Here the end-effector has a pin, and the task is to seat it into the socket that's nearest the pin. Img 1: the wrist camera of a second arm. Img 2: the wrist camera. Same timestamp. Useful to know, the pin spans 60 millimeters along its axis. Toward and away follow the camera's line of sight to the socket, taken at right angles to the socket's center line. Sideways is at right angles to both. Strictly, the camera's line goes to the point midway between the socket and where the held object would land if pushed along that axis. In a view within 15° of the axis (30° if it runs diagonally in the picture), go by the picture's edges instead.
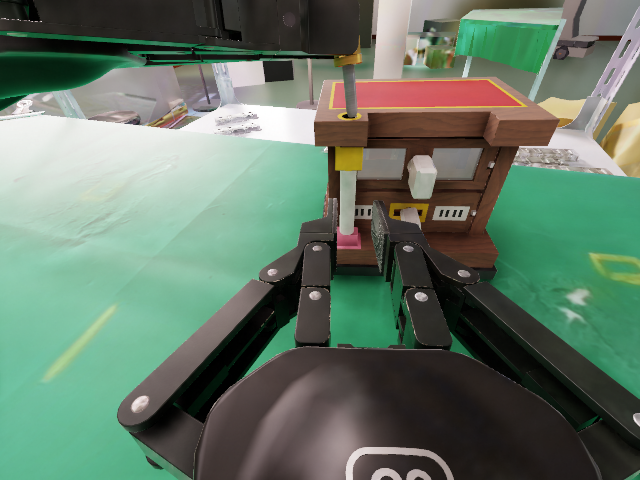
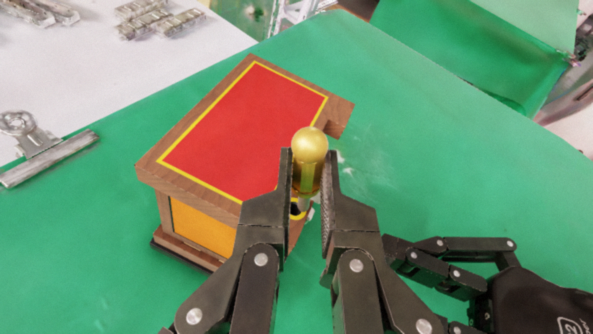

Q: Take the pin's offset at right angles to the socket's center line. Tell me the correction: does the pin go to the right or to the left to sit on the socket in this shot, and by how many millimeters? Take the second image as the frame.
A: To the left, 3.9 millimeters
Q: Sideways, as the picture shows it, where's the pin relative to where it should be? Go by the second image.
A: Too far right
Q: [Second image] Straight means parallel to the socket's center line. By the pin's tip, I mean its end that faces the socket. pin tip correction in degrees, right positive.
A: -11
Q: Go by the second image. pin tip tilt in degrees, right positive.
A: 11
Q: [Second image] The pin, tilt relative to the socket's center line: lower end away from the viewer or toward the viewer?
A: away
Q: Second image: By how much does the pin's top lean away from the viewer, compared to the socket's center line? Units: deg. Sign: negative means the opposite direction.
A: -8
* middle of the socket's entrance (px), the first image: (349, 116)
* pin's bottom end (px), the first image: (352, 116)
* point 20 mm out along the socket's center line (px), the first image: (350, 75)
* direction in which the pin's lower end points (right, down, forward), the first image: [0.14, 0.87, 0.47]
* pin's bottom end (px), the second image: (303, 208)
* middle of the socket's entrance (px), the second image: (294, 208)
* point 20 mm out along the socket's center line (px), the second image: (305, 188)
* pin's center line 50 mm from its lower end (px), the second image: (309, 150)
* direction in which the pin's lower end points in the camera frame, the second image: [-0.03, 0.56, 0.83]
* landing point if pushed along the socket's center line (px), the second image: (302, 209)
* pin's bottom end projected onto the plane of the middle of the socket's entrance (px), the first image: (352, 118)
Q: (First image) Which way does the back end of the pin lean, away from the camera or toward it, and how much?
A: Away from the camera, 12 degrees.
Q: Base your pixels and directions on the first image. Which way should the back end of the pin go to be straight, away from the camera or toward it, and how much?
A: Toward the camera, 12 degrees.
